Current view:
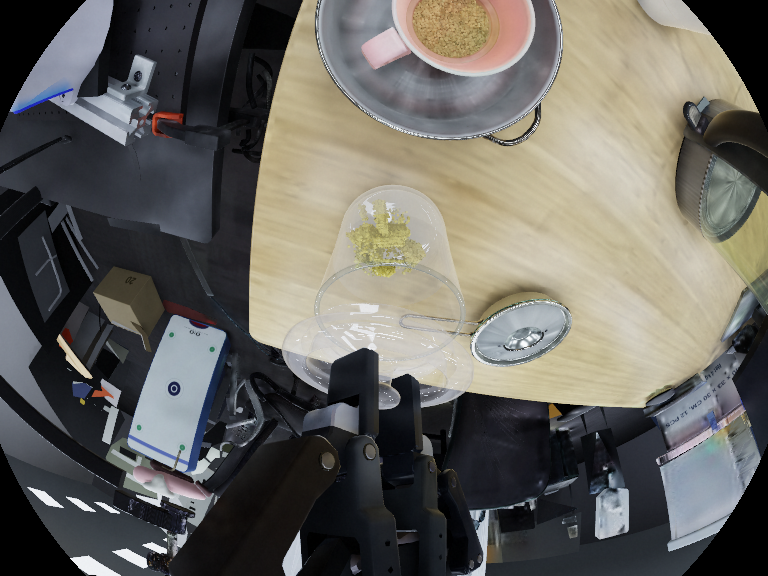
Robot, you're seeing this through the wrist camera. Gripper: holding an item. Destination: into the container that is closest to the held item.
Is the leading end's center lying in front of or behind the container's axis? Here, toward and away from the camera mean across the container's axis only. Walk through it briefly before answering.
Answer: Leading end at (380, 346), container at (389, 321)
Gap along the axis ≈ 23.4 mm
Pushed straight in, it lands at (382, 310)
Its miss has a component of 11.3 px toward the viewer
Scale that way ≈ 1.17 px/mm
Offset = 11.3 / 1.17 = 9.7 mm
So: in front
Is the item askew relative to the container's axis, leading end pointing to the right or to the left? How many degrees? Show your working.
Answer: Leading end at (380, 346)
10 mm back along its center line: (377, 364)
If it were straight, that would be at (379, 363)
The difference has a component of 1.8 px to the left
At about 2.14 px/mm, that's 1.8 / 2.14 = 0.8 mm
Its rear end leans asin(0.8 / 10) = 5° that way, so its leading end points to the right
So: 5° right
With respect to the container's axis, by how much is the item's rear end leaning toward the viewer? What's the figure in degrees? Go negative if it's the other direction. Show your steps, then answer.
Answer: If it were straight, the item would be seen about 56° from end-on
It's seen about 62° from end-on
Its rear end leans 62 - 56 = 6° away from the viewer, so its leading end points toward the viewer
So: -6
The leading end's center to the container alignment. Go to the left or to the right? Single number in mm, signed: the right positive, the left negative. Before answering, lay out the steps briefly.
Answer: Leading end at (380, 346), container at (389, 321)
Gap along the axis ≈ 23.4 mm
Pushed straight in, it lands at (382, 310)
Its miss has a component of 7.2 px to the left
Scale that way ≈ 1.81 px/mm
Offset = 7.2 / 1.81 = 4.0 mm
So: 4.0
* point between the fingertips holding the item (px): (376, 371)
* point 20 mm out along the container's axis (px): (388, 351)
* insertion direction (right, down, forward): [0.05, -0.69, 0.72]
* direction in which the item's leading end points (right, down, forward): [0.14, -0.76, 0.64]
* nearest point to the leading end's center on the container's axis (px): (387, 357)
